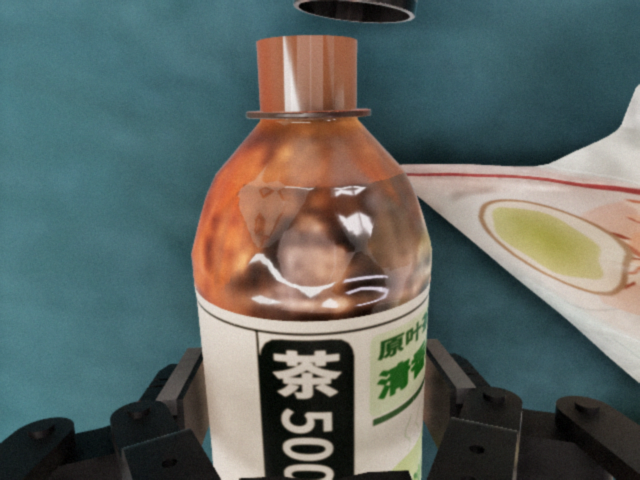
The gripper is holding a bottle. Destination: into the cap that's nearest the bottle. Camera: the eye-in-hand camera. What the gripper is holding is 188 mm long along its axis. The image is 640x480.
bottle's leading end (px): (306,41)
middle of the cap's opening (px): (353,12)
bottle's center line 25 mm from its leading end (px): (309,143)
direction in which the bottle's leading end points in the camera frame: [-0.02, -0.96, -0.29]
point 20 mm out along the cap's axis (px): (344,97)
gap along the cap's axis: 7.8 mm
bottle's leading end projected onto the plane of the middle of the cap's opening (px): (309,7)
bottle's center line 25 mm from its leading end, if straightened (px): (298,143)
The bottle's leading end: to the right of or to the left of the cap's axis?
left
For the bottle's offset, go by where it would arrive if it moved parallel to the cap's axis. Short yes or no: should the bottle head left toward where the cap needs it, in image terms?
No
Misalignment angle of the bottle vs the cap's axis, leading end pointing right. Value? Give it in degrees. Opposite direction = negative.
-7
